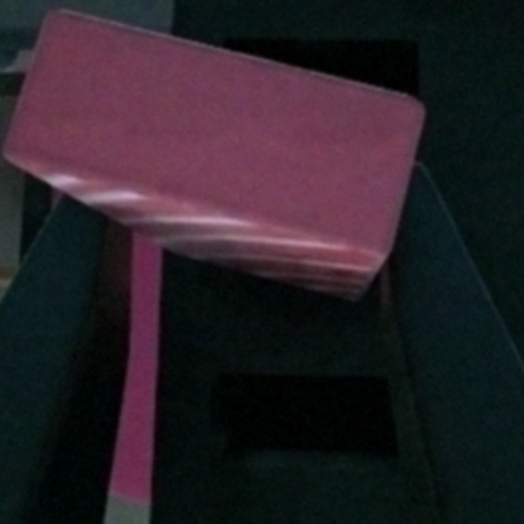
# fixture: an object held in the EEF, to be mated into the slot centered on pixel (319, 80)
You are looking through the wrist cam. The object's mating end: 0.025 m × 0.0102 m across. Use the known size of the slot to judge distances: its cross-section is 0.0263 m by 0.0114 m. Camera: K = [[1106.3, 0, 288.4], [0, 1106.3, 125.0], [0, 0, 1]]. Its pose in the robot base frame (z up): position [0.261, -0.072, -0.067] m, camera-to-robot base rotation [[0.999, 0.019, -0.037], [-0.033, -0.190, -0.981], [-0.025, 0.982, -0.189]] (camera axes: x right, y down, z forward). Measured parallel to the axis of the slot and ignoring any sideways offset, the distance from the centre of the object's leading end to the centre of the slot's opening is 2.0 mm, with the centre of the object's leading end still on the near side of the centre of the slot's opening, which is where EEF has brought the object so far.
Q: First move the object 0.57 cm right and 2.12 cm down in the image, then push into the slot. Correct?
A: No. That move goes the wrong way. Twist the object 13 degrees counterclockwise, as seen from its tail end. Shift the object 0.57 cm right and 2.12 cm up in the image. Then push it straight in.
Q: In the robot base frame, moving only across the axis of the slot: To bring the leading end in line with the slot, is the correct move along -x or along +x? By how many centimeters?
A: +x, 0.52 cm
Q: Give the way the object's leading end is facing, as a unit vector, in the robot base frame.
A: [0.01, -1.00, 0.00]
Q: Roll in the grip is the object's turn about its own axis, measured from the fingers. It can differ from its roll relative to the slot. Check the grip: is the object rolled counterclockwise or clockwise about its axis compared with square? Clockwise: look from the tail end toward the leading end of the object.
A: clockwise
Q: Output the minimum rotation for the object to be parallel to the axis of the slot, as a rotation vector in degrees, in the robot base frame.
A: [0, 0, 0]
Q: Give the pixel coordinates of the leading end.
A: (275, 238)
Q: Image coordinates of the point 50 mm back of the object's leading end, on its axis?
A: (244, 184)
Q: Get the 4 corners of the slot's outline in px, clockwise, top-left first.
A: (223, 38), (419, 40), (418, 123), (220, 120)
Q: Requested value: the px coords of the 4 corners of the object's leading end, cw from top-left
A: (192, 176), (380, 225), (361, 303), (171, 252)
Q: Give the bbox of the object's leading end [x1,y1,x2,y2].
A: [171, 176, 380, 303]
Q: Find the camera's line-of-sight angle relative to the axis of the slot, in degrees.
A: 13 degrees
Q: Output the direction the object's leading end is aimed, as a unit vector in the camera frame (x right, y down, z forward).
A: [0.04, 0.19, 0.98]
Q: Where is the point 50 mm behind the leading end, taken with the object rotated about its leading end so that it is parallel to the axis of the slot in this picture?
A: (242, 185)
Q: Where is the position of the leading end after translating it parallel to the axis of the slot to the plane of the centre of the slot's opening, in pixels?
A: (276, 240)
